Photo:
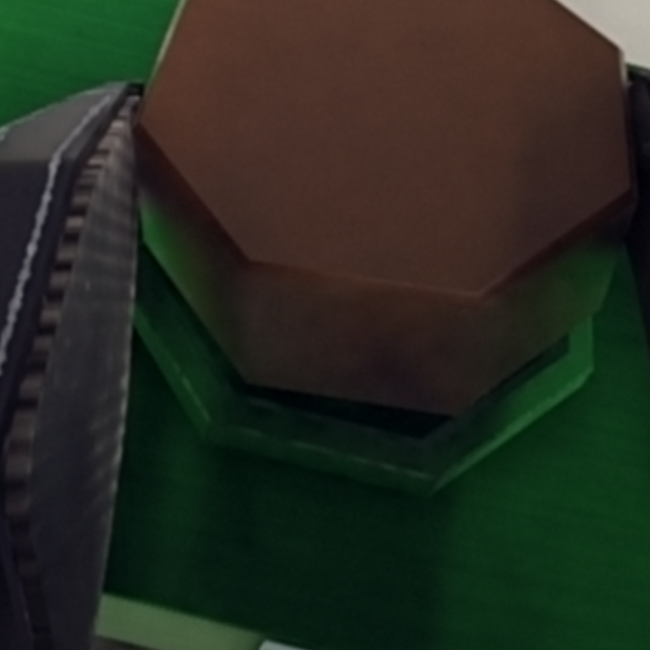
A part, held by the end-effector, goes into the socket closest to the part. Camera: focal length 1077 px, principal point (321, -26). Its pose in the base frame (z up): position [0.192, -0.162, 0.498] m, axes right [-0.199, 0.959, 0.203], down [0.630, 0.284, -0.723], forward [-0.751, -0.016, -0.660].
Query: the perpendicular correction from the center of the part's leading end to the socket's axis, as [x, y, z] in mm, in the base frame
[-5.6, -0.3, 0.0]
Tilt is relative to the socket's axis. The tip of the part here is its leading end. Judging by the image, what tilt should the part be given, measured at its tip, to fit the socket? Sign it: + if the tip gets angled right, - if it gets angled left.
-10°
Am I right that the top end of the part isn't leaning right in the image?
Yes
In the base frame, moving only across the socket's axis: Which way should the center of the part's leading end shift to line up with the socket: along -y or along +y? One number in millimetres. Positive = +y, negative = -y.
0
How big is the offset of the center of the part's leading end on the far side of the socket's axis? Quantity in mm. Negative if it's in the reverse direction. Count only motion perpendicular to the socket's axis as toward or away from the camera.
-5
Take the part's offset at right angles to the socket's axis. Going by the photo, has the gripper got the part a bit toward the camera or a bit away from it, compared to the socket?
A bit toward the camera, 5 mm.
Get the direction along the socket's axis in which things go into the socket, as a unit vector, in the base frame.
[0.00, 0.00, -1.00]
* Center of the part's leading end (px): (377, 204)
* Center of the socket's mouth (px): (360, 218)
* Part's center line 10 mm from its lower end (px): (384, 139)
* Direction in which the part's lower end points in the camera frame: [-0.03, 0.77, 0.64]
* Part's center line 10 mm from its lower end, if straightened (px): (402, 144)
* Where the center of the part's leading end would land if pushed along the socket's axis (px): (354, 260)
